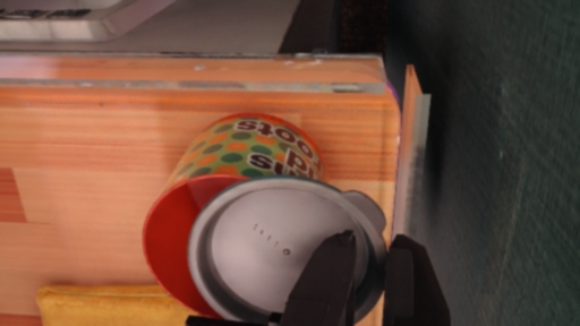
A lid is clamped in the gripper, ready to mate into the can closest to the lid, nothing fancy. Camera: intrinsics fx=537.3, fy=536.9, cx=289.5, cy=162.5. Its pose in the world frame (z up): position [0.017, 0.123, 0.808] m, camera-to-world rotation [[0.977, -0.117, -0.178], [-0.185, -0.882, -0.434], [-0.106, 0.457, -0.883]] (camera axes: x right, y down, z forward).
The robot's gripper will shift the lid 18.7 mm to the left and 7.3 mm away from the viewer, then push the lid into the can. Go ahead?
Yes. It's already straight, so go ahead.
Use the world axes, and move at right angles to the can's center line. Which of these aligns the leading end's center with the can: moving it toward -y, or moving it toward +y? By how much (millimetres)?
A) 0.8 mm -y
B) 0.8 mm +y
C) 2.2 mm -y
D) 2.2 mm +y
B
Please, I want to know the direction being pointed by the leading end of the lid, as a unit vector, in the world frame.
[0.00, -0.01, -1.00]
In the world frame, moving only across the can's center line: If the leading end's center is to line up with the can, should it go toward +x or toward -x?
-x
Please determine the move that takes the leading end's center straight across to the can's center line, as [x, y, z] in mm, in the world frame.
[-20.1, 0.8, 0.0]
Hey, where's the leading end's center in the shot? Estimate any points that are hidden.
[288, 254]
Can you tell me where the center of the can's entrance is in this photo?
[231, 254]
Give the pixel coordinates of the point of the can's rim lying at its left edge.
[144, 232]
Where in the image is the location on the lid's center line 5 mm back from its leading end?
[286, 263]
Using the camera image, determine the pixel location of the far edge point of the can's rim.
[217, 318]
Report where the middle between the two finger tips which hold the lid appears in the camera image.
[372, 262]
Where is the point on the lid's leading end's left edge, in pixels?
[208, 233]
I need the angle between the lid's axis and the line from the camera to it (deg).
37
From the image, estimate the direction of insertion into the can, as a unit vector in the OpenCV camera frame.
[0.11, -0.46, 0.88]
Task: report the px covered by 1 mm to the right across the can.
2.9
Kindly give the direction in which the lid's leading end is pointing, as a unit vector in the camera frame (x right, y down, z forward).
[0.11, -0.45, 0.89]
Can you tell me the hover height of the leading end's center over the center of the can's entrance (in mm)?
1.4
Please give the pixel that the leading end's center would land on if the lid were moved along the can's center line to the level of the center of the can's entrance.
[288, 251]
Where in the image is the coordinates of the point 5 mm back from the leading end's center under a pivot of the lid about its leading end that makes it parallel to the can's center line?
[286, 263]
